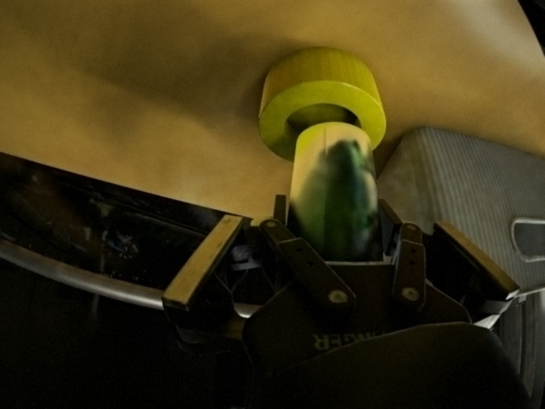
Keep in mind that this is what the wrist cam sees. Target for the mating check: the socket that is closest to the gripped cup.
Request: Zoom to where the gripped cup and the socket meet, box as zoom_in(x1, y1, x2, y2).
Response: zoom_in(200, 50, 460, 310)
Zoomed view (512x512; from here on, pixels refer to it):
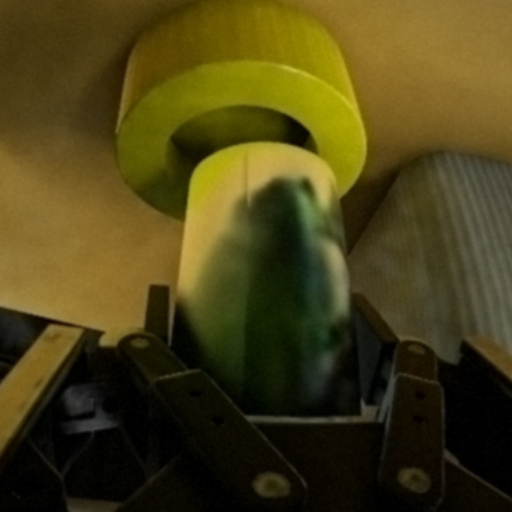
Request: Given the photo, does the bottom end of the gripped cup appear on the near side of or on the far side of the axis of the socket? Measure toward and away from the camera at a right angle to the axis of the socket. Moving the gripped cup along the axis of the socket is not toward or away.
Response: Far side
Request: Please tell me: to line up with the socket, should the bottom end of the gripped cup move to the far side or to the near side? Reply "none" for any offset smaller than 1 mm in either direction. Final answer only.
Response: Near side
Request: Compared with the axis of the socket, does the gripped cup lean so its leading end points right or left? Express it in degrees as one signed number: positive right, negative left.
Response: 2
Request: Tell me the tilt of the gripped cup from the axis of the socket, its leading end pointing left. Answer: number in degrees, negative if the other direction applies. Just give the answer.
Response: -2
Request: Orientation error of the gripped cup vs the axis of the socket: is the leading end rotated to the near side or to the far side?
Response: Near side
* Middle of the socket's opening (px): (241, 162)
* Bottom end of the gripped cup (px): (262, 176)
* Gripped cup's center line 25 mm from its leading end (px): (264, 241)
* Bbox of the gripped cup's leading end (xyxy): [194, 138, 330, 206]
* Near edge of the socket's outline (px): (235, 105)
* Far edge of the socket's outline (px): (245, 208)
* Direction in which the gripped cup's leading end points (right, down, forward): [0.07, -0.97, 0.25]
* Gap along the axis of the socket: 4.7 mm
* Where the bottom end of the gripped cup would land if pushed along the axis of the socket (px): (262, 166)
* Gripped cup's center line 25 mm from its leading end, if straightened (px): (266, 235)
